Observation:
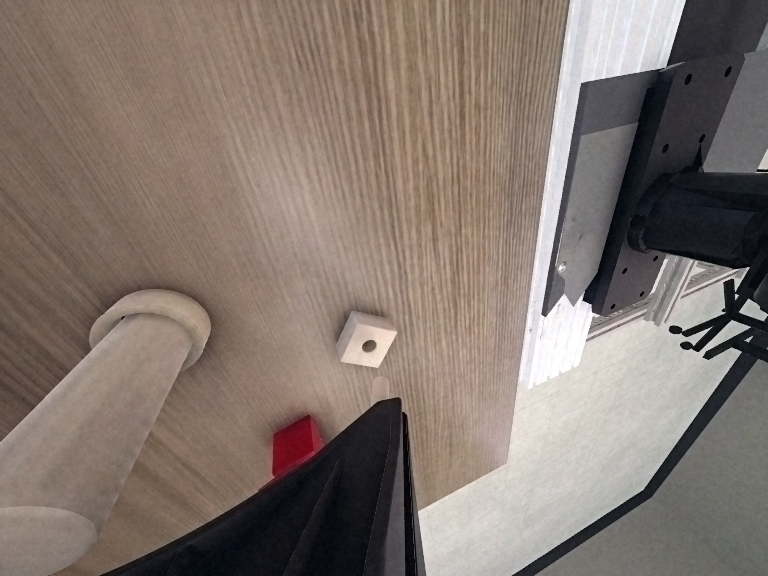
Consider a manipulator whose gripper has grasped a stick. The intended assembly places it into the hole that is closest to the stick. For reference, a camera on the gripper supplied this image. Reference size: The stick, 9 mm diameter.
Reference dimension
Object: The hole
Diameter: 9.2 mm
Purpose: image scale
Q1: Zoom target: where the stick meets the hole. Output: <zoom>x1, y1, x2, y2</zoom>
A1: <zoom>330, 320, 430, 420</zoom>
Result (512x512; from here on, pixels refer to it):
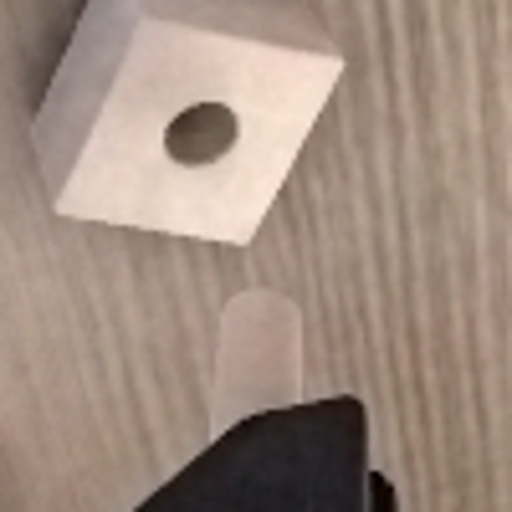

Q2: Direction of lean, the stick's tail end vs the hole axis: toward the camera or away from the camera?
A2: toward

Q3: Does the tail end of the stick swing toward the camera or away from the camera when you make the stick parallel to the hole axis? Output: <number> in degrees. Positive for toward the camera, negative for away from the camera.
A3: -12

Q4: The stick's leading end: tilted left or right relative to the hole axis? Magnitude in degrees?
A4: right, 18 degrees

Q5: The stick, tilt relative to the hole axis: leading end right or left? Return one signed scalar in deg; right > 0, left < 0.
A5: 18

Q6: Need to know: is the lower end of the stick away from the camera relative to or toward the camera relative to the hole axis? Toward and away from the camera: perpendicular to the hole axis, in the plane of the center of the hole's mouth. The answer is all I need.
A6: away

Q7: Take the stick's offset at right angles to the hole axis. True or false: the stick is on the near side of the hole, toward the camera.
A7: False
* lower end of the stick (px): (261, 318)
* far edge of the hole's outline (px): (214, 162)
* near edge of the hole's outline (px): (190, 109)
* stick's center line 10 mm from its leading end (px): (257, 385)
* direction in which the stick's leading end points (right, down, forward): [0.02, -0.36, 0.93]
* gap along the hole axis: 23.0 mm
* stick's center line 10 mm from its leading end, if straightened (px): (291, 388)
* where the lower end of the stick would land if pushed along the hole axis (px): (202, 185)
